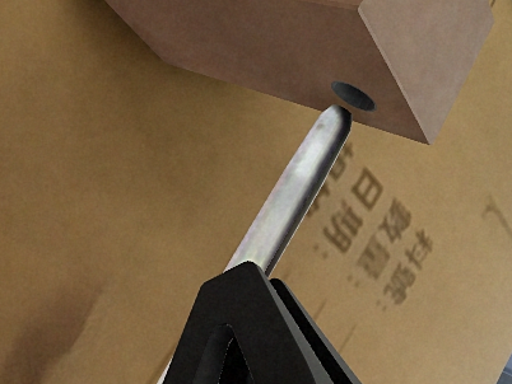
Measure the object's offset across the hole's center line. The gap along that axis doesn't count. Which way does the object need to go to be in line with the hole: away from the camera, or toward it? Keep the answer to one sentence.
It needs to go toward the camera.
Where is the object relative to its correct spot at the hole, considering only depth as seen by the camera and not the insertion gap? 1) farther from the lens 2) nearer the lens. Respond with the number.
1
